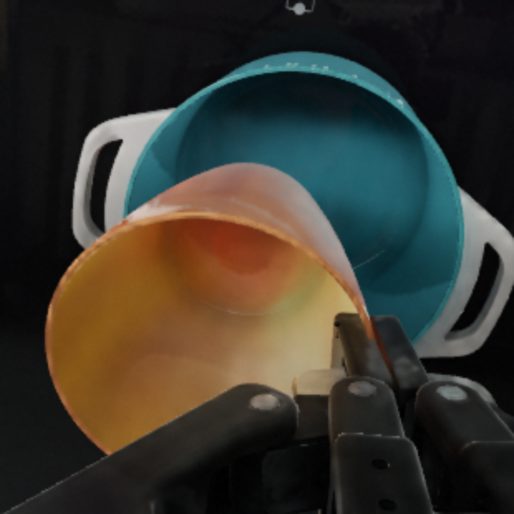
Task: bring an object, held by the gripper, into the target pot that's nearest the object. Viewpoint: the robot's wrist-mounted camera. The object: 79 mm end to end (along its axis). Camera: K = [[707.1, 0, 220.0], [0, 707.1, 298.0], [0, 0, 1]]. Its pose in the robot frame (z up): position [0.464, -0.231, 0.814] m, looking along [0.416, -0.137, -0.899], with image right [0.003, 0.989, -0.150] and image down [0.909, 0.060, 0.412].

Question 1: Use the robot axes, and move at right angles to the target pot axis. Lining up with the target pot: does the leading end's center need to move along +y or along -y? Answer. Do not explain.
+y
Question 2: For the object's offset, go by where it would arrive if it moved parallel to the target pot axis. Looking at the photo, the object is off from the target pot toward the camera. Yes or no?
Yes
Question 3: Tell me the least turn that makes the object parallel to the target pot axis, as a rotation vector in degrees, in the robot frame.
[-1, -4, 0]
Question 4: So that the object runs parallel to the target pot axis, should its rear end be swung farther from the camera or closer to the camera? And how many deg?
Closer, 4.4 deg
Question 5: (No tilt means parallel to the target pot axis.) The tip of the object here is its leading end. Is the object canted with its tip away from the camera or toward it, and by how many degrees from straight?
Tip toward the camera, 4.4°
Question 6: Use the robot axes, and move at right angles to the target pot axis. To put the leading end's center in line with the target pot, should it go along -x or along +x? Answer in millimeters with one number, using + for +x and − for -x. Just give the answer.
+4
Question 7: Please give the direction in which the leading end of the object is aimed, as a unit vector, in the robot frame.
[-0.08, 0.01, -1.00]
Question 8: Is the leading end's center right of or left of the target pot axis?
Left
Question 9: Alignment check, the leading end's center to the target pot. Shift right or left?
Right
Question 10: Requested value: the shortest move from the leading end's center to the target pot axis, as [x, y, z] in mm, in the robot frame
[4.0, 12.9, 0.0]
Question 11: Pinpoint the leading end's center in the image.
(247, 235)
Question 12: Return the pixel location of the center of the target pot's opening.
(287, 243)
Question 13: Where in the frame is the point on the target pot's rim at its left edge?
(128, 202)
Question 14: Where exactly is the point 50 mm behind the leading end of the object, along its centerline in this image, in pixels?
(224, 309)
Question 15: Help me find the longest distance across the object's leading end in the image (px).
152 px
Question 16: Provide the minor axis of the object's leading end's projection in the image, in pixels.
139 px
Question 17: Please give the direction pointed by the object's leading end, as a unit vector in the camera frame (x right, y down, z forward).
[0.16, -0.48, 0.86]
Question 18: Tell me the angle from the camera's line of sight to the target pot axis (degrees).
20.3 deg
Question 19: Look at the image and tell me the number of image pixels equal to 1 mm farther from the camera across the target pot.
2.8
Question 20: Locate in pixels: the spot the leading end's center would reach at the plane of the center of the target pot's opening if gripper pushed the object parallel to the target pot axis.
(249, 230)
